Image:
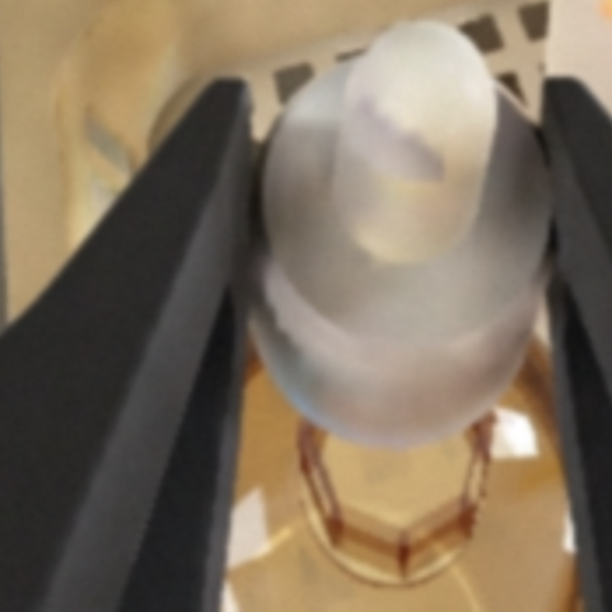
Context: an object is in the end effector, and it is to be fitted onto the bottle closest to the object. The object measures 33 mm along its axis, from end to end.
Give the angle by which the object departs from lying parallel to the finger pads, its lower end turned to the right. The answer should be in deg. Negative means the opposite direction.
-1
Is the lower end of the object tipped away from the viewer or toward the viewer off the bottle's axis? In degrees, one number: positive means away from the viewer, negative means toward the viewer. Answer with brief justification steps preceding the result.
Lower end at (391,280)
30 mm back along its center line: (392,111)
If it were straight, that would be at (390,107)
The difference has a component of 4.5 px toward the viewer
At about 14.09 px/mm, that's 4.5 / 14.09 = 0.3 mm
Its rear end leans asin(0.3 / 30) = 1° that way, so its lower end points away from the viewer
Answer: 1
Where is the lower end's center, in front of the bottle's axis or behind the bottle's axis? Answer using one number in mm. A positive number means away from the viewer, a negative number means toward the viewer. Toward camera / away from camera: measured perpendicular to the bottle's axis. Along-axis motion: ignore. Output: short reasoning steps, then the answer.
Lower end at (391,280), bottle at (394,424)
Gap along the axis ≈ 32.2 mm
Pushed straight on, it lands at (392,405)
Its miss has a component of 19.2 px away from the viewer
Scale that way ≈ 11.38 px/mm
Offset = 19.2 / 11.38 = 1.7 mm
Answer: 1.7
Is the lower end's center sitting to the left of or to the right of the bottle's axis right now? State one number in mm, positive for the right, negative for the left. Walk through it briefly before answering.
Lower end at (391,280), bottle at (394,424)
Gap along the axis ≈ 32.2 mm
Pushed straight on, it lands at (392,405)
Its miss has a component of 1.6 px to the left
Scale that way ≈ 9.92 px/mm
Offset = 1.6 / 9.92 = 0.2 mm
Answer: -0.2
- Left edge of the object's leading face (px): (246,278)
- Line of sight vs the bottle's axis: 15°
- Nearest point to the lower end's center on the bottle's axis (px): (393,301)
